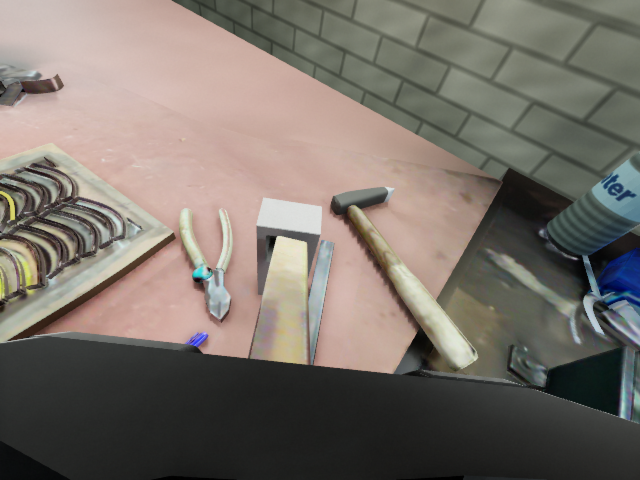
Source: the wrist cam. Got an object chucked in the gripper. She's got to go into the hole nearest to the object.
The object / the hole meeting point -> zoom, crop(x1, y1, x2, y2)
crop(140, 180, 410, 450)
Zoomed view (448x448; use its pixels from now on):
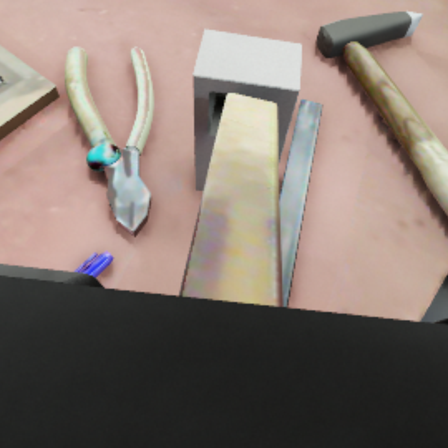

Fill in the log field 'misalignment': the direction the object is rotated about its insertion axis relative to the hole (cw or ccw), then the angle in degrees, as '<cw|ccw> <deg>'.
cw 6.0

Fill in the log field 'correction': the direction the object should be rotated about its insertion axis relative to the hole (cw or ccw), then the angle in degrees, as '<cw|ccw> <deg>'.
ccw 6.0

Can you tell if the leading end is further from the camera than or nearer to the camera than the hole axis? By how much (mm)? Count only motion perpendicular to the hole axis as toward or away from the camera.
17 mm nearer

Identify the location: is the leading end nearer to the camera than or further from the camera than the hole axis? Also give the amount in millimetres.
17 mm nearer

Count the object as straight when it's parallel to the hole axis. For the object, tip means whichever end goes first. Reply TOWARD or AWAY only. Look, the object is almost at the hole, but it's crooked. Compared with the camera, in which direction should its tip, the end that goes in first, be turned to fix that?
TOWARD

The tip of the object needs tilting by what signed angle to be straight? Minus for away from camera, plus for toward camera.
+28.6°
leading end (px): (244, 131)
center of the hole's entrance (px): (232, 117)
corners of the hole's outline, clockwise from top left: (208, 91), (261, 98), (253, 141), (207, 135)
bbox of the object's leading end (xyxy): [211, 90, 278, 169]
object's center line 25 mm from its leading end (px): (241, 157)
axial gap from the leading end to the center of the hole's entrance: 19 mm
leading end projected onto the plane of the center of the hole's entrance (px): (248, 101)
